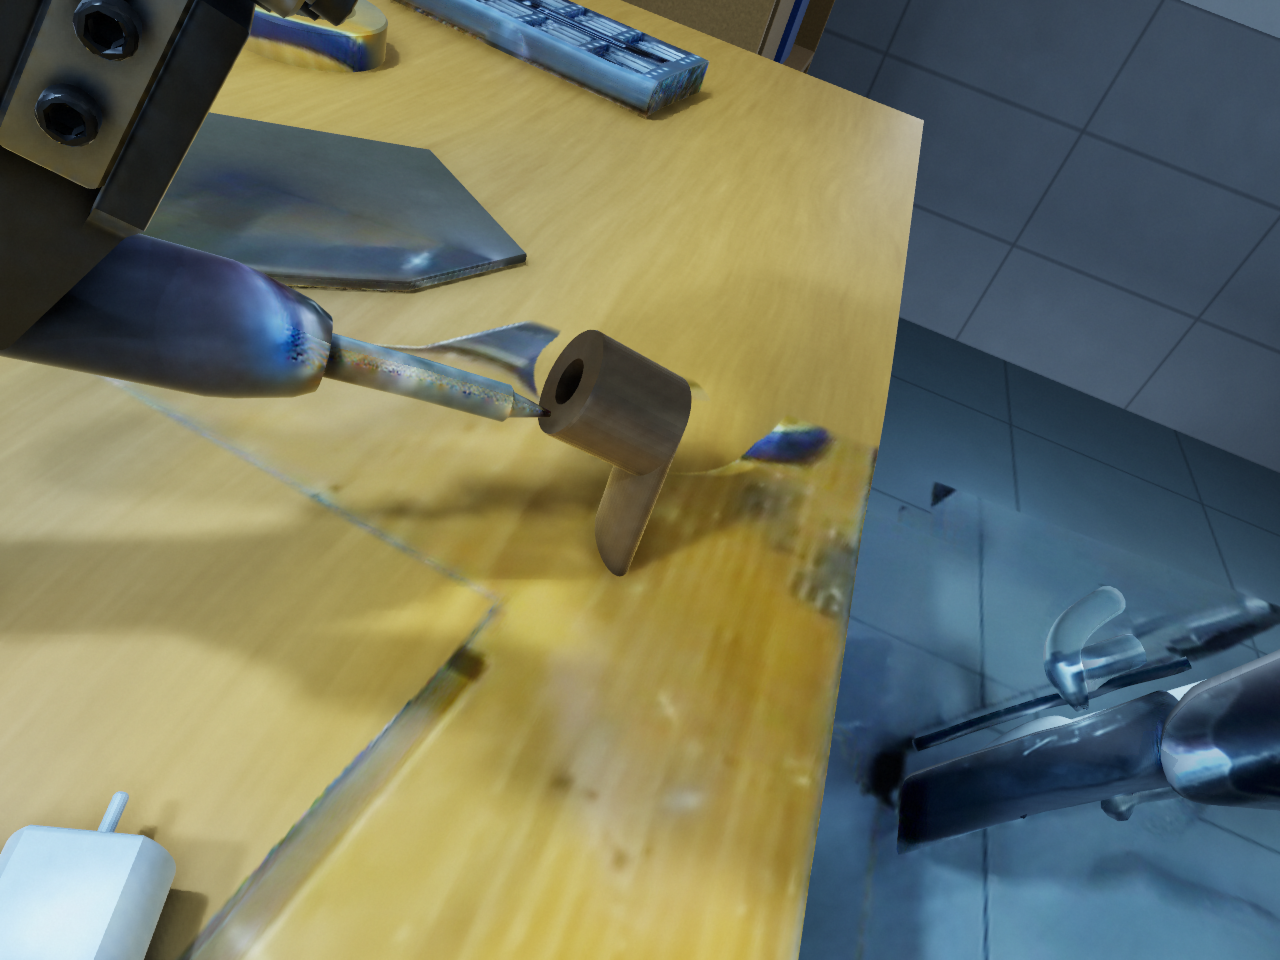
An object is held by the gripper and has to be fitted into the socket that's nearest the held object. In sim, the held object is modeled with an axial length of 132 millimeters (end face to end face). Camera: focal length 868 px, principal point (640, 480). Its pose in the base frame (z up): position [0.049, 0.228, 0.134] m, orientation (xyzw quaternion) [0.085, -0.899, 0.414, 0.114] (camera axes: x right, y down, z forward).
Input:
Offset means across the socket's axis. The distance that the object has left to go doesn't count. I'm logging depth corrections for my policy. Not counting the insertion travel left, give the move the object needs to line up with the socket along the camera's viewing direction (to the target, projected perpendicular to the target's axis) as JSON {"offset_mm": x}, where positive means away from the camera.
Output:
{"offset_mm": 4.6}
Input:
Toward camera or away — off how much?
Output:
4.6 mm toward the camera.
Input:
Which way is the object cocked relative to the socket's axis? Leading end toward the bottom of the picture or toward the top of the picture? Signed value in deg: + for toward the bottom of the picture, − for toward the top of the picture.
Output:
-12
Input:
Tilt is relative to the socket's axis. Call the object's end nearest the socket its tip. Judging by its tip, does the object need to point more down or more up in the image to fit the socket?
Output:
down
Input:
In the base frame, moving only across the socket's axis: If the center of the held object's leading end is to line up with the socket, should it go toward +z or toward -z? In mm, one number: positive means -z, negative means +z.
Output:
-3.3
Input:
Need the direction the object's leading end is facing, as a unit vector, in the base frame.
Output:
[-0.92, -0.33, -0.21]
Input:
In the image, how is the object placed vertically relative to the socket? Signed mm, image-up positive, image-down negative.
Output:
-6.9 mm
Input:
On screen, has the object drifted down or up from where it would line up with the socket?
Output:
Down
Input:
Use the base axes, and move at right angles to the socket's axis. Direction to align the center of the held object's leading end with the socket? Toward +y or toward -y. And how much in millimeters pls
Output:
7.6 mm -y
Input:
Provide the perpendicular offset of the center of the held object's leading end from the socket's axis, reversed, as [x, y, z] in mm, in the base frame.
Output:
[0.4, -7.6, 3.3]
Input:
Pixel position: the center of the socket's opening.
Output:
(569, 381)
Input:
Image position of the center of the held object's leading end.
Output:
(551, 414)
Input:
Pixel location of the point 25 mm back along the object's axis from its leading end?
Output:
(416, 383)
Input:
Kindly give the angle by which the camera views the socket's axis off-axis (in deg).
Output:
66
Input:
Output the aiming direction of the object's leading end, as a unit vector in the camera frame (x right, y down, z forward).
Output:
[0.85, 0.17, 0.50]
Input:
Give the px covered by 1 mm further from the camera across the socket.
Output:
2.2
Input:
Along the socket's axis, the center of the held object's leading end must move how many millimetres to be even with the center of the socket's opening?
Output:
2.4 mm
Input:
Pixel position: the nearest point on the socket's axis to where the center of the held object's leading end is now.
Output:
(558, 375)
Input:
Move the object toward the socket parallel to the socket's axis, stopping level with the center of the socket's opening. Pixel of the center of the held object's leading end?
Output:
(562, 419)
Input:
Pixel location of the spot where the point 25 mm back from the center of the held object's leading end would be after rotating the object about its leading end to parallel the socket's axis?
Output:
(426, 354)
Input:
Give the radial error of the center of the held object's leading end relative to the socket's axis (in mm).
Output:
8.3
